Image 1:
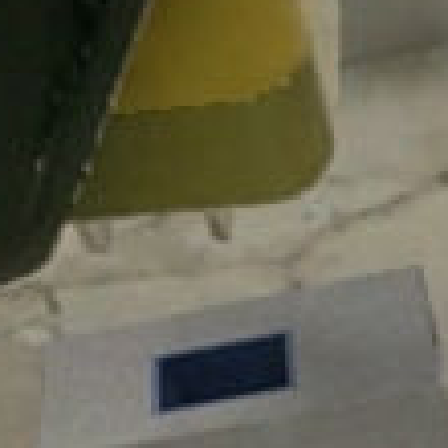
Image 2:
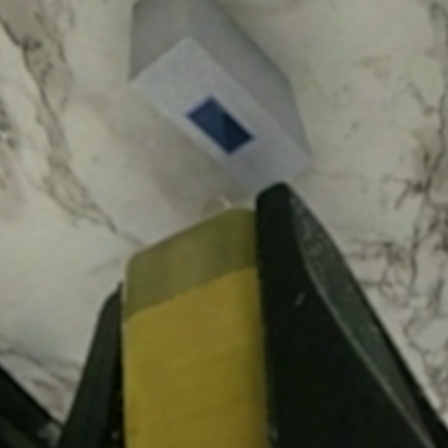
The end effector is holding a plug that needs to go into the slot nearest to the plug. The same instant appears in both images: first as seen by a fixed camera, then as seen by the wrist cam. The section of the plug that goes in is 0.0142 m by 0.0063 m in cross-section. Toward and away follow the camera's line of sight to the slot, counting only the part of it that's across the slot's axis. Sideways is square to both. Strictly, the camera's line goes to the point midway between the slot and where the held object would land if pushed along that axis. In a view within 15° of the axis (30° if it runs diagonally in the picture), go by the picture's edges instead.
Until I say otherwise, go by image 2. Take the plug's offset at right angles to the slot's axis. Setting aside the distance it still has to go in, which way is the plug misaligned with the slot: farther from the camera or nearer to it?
Farther
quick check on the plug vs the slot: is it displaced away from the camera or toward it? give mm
away from the camera, 1.9 mm
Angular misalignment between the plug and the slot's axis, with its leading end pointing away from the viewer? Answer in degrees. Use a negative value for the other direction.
-1
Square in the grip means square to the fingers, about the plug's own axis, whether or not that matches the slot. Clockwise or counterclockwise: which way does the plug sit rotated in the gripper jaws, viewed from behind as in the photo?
Clockwise
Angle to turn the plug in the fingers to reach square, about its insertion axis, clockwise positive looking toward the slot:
-9°
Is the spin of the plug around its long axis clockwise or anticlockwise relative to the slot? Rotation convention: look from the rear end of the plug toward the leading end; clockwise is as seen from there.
Clockwise
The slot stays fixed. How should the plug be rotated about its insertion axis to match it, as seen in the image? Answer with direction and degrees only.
counterclockwise 8 degrees
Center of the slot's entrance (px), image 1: (222, 372)
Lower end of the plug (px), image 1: (165, 233)
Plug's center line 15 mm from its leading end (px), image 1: (121, 131)
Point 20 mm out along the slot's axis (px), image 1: (172, 265)
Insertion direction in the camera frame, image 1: [0.23, 0.70, 0.67]
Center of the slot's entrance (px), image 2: (220, 126)
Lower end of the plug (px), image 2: (230, 218)
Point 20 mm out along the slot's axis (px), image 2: (229, 187)
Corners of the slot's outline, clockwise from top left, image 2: (185, 115), (211, 96), (254, 137), (228, 154)
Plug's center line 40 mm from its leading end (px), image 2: (258, 404)
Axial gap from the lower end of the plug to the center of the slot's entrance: 26.7 mm
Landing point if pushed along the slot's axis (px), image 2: (218, 133)
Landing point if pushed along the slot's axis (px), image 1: (233, 381)
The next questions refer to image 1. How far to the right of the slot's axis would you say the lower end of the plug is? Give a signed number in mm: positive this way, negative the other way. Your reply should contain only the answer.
0.7
